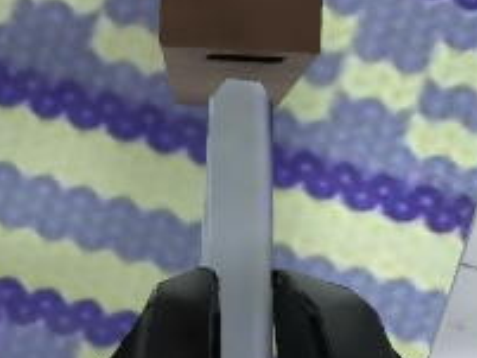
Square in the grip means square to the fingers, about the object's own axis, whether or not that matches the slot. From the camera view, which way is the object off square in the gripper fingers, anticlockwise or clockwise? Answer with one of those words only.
clockwise
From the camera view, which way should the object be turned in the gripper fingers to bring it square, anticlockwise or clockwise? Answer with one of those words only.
anticlockwise
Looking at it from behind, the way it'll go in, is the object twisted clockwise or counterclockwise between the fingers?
clockwise
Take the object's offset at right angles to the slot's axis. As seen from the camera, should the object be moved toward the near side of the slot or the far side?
near
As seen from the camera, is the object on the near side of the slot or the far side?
far
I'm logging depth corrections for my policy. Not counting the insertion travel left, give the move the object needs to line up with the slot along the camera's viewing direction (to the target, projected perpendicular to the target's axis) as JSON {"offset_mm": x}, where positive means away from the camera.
{"offset_mm": -3.4}
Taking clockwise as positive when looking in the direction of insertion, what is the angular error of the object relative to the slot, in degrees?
11.7°
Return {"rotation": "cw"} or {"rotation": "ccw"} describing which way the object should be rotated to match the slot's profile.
{"rotation": "ccw"}
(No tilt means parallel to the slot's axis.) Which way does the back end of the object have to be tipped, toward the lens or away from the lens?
Away from the lens
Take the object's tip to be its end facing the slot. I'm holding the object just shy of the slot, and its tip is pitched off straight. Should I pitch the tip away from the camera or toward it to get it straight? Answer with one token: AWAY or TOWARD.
TOWARD
